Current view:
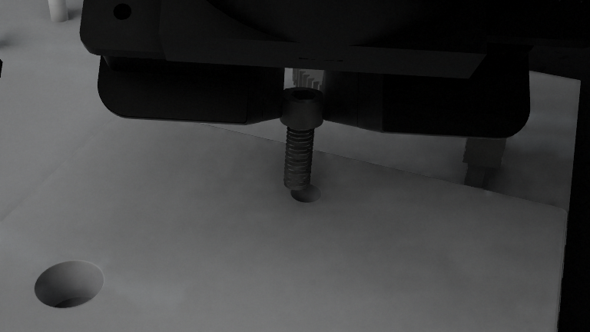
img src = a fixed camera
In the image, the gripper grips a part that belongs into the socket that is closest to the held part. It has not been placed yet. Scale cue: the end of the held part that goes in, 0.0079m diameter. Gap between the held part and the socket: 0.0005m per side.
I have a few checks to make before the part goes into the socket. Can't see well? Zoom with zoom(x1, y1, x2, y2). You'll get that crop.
zoom(200, 70, 350, 220)
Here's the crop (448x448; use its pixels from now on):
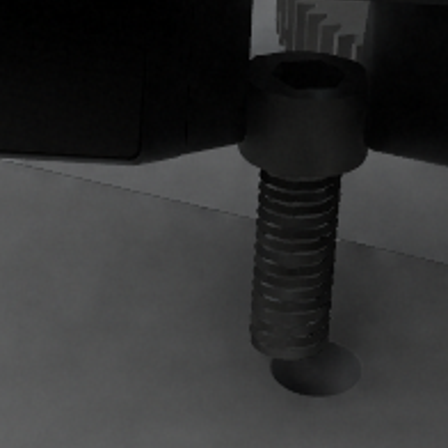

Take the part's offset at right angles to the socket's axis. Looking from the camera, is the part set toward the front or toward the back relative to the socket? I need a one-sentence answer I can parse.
It is set toward the front.

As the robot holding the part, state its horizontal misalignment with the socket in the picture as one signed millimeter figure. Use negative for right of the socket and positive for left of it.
+3.0 mm

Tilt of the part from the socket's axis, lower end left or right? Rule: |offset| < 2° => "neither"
neither

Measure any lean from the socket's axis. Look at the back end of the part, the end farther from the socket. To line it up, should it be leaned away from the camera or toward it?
Toward it

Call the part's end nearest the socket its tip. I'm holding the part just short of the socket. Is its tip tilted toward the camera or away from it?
Toward the camera.

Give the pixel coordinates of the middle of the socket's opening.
[316, 366]

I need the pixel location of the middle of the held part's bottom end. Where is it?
[288, 340]

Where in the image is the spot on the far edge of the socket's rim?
[317, 339]

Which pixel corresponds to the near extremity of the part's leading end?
[287, 360]

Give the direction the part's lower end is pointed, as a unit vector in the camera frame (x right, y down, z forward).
[-0.06, 0.89, 0.46]

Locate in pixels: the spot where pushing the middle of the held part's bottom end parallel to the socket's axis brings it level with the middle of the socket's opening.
[286, 376]
